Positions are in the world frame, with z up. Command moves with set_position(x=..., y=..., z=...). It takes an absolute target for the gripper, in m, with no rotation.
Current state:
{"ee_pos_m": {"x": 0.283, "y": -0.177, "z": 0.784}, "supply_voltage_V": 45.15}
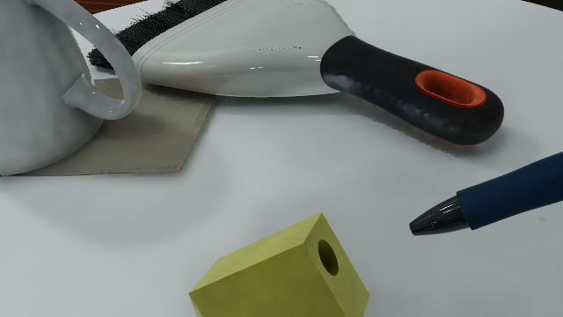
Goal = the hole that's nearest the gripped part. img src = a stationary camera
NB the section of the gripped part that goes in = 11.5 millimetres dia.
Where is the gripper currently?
{"x": 0.283, "y": -0.177, "z": 0.784}
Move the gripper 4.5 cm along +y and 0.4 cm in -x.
set_position(x=0.279, y=-0.132, z=0.784)
